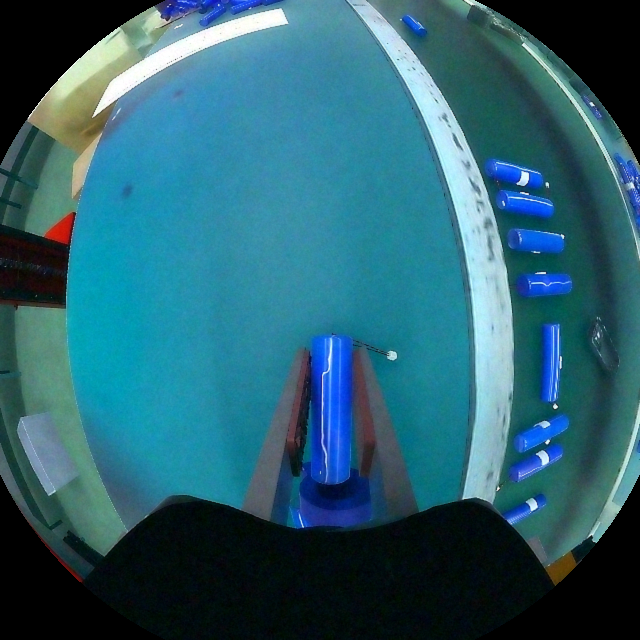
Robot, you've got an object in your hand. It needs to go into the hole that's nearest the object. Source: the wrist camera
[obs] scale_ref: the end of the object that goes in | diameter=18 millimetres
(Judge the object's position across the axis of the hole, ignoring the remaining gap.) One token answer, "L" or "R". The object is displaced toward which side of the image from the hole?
L
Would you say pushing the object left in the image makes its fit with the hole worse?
Yes
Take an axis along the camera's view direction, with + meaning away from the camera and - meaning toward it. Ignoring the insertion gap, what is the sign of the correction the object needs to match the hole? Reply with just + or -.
+
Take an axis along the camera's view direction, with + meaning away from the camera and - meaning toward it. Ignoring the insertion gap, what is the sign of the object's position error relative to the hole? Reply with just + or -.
-
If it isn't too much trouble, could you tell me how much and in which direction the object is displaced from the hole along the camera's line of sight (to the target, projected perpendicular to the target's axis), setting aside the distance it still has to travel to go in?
6.5 mm toward the camera
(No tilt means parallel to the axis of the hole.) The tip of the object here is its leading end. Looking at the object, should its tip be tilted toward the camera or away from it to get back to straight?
away
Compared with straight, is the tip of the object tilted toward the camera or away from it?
The tip is tilted 8° toward the camera.
